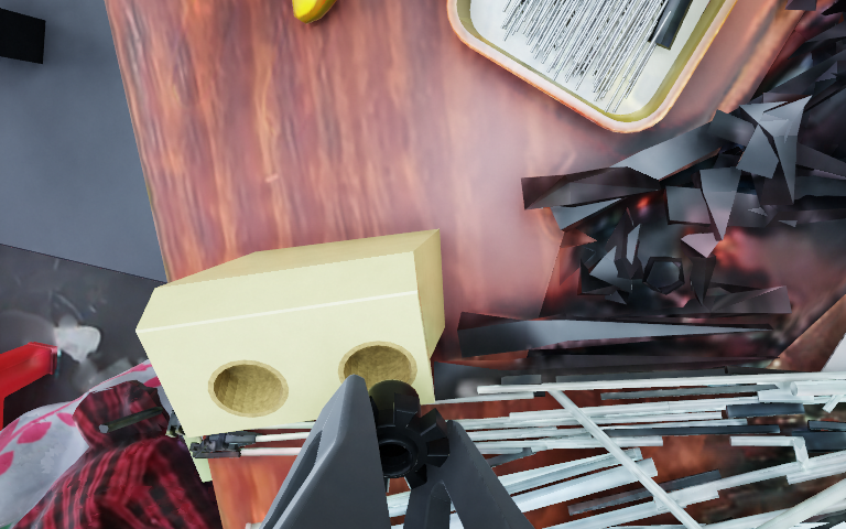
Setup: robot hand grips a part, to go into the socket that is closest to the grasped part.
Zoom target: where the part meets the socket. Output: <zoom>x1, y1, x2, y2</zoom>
<zoom>290, 260, 530, 500</zoom>
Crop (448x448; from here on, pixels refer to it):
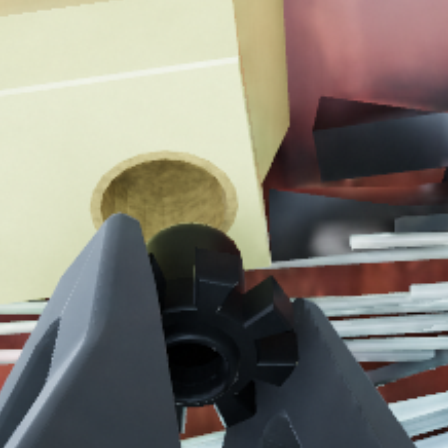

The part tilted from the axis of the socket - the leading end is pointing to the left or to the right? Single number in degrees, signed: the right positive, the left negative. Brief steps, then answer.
Leading end at (190, 258)
20 mm back along its center line: (189, 372)
If it were straight, that would be at (196, 380)
The difference has a component of 6.4 px to the left
At about 8.42 px/mm, that's 6.4 / 8.42 = 0.8 mm
Its rear end leans asin(0.8 / 20) = 2° that way, so its leading end points to the right
Answer: 2

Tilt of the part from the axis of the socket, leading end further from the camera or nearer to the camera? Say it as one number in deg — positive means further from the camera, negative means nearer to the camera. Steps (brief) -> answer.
Leading end at (190, 258)
20 mm back along its center line: (189, 372)
If it were straight, that would be at (196, 380)
The difference has a component of 7.9 px nearer to the camera
At about 5.57 px/mm, that's 7.9 / 5.57 = 1.4 mm
Its rear end leans asin(1.4 / 20) = 4° that way, so its leading end points further from the camera
Answer: 4

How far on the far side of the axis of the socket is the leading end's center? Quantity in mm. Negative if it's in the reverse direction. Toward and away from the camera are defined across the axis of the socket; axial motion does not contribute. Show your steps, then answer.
Leading end at (190, 258), socket at (164, 207)
Gap along the axis ≈ 12.5 mm
Pushed straight in, it lands at (187, 194)
Its miss has a component of 11.9 px nearer to the camera
Scale that way ≈ 5.23 px/mm
Offset = 11.9 / 5.23 = 2.3 mm
Answer: -2.3
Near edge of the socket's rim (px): (162, 158)
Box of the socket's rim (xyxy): [100, 159, 227, 252]
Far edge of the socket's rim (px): (166, 253)
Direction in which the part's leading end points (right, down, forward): [-0.04, -0.49, 0.87]
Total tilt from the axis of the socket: 5°
